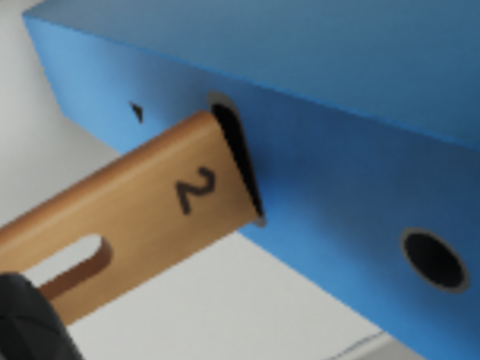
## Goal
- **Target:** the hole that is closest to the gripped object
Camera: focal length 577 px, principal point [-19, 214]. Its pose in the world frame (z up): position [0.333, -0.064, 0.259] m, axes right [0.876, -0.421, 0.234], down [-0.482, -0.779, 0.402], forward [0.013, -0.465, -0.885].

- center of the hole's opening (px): [237, 162]
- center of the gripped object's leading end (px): [228, 165]
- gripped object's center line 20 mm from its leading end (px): [146, 212]
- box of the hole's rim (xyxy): [212, 103, 261, 216]
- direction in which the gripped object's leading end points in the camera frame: [0.86, -0.51, -0.07]
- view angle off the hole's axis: 66°
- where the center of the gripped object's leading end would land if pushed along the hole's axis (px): [237, 160]
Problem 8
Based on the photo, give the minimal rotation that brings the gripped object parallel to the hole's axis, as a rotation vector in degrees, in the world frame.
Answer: [0, 3, -4]
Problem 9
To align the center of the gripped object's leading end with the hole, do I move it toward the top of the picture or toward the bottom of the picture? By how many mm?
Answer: 0 mm
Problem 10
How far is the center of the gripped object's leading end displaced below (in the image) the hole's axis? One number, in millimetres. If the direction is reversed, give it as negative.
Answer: 0
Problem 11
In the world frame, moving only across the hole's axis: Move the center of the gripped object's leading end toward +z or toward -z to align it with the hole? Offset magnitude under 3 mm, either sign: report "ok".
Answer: ok
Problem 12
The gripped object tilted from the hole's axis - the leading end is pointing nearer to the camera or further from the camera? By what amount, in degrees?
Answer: nearer, 5°
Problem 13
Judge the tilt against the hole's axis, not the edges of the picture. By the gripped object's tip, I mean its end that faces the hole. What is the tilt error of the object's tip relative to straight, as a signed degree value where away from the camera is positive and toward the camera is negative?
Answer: -5°
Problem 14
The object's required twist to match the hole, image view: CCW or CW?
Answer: CW
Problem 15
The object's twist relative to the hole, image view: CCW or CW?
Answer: CCW
